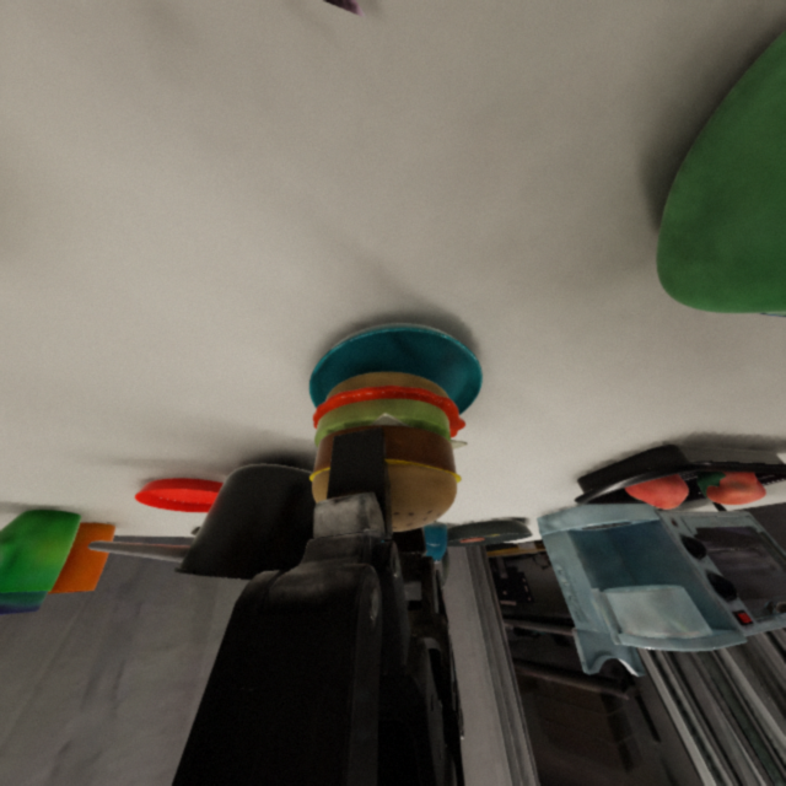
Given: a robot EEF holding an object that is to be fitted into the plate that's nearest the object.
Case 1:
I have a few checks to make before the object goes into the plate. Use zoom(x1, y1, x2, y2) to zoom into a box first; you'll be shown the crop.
zoom(220, 210, 530, 520)
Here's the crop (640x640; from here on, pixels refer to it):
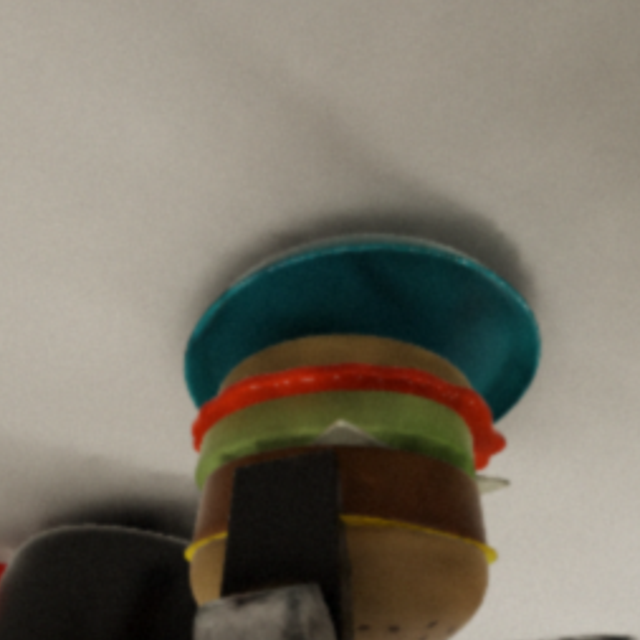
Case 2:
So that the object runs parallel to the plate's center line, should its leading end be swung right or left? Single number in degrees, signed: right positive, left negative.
-5
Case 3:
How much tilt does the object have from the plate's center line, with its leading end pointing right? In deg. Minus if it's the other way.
+5
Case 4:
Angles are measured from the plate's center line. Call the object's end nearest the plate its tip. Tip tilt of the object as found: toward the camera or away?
As found, the tip is tilted 5° toward the camera.
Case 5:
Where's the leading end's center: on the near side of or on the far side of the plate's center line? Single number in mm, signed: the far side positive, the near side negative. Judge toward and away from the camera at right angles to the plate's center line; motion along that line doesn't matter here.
+1.0
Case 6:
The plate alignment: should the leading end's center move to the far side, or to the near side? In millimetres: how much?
near side, 1.0 mm
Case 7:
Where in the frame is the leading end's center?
(350,406)
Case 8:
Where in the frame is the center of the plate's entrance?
(364,387)
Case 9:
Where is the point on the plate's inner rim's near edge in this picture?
(356,250)
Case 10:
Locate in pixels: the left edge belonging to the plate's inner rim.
(197,402)
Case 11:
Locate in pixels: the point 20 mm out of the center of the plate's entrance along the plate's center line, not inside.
(370,448)
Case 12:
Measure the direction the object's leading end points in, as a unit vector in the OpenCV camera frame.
[0.02, -0.84, 0.54]
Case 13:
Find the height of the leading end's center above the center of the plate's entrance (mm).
5.4 mm
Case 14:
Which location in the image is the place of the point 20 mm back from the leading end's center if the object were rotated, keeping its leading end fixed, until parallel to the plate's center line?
(354,470)
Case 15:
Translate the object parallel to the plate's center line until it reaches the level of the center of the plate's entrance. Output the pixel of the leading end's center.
(349,391)
